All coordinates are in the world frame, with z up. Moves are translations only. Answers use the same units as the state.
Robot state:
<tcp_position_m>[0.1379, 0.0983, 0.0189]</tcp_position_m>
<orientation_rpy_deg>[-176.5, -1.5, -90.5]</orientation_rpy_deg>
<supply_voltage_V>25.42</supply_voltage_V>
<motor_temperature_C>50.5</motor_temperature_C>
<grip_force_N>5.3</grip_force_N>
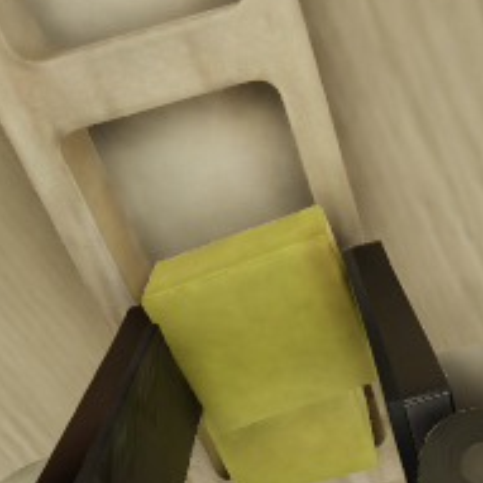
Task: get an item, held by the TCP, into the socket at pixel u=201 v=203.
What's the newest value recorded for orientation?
[-176.5, -1.5, -90.5]
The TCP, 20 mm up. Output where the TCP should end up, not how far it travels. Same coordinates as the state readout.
[0.1379, 0.0983, 0.0389]
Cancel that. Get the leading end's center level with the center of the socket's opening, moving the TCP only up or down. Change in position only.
[0.0000, 0.0000, -0.0042]
